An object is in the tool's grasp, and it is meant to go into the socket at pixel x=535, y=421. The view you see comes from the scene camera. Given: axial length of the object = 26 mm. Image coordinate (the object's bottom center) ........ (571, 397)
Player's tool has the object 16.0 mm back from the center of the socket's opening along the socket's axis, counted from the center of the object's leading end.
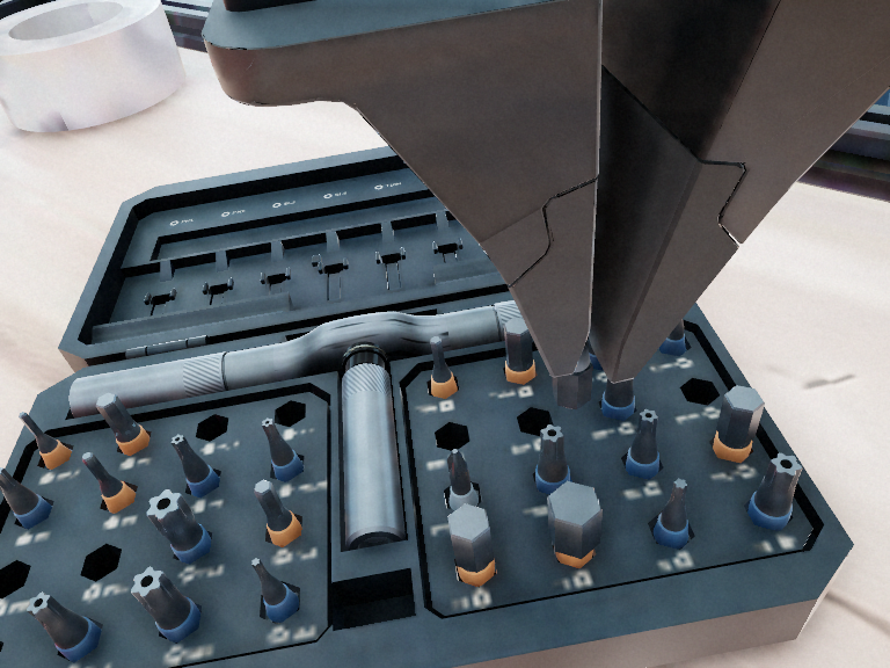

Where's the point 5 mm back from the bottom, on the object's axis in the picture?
(571, 379)
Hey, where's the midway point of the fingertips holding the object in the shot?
(580, 364)
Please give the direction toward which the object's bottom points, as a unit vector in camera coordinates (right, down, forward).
[0.10, 0.74, 0.67]
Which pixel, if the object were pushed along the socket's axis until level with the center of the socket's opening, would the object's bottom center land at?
(570, 450)
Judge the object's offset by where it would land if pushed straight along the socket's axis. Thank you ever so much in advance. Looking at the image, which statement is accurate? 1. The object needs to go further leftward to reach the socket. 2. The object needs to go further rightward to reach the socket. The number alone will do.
1
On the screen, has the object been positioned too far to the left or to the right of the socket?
It has been positioned too far to the right.
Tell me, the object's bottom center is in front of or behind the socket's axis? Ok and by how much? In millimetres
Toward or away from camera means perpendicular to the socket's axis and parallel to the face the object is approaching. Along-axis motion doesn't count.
in front, 7.5 mm
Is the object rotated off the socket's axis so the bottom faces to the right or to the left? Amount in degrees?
left, 1°
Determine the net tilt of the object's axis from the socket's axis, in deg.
1°
